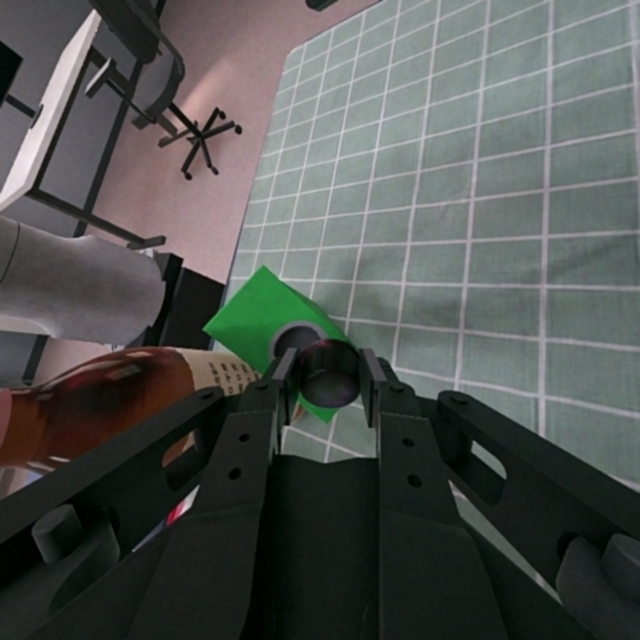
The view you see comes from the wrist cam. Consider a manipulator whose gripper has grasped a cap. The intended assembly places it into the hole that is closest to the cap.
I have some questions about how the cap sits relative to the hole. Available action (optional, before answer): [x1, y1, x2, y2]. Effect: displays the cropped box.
[220, 250, 380, 410]
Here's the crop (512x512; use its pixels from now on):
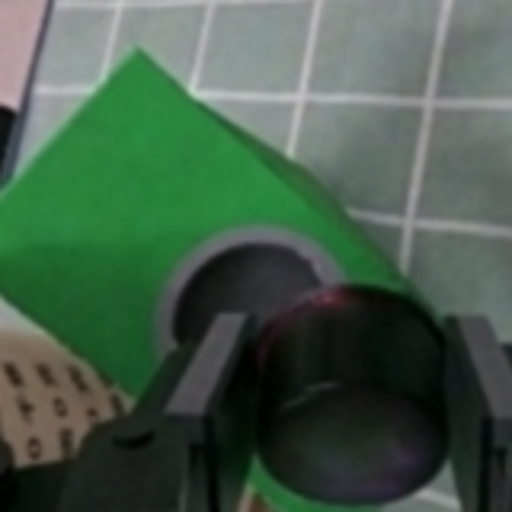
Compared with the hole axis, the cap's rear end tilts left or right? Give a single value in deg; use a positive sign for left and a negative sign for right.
13
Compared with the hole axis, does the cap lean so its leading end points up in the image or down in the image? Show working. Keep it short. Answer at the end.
Leading end at (350, 354)
20 mm back along its center line: (351, 450)
If it were straight, that would be at (386, 388)
The difference has a component of 68.2 px down in the image
At about 6.5 px/mm, that's 68.2 / 6.5 = 10.5 mm
Its rear end leans asin(10.5 / 20) = 32° that way, so its leading end points up in the image
Answer: Up
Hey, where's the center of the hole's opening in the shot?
(258, 327)
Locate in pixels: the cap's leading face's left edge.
(255, 344)
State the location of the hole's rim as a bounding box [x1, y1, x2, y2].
[172, 242, 340, 410]
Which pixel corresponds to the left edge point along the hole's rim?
(171, 331)
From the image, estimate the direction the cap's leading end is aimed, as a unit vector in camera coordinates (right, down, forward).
[0.03, -0.59, 0.81]
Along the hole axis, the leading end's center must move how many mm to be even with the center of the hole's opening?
Can't tell exactly when looking along the axis: roughly 15 to 31 mm. A look from the side would settle it.
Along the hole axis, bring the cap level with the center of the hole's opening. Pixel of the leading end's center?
(317, 322)
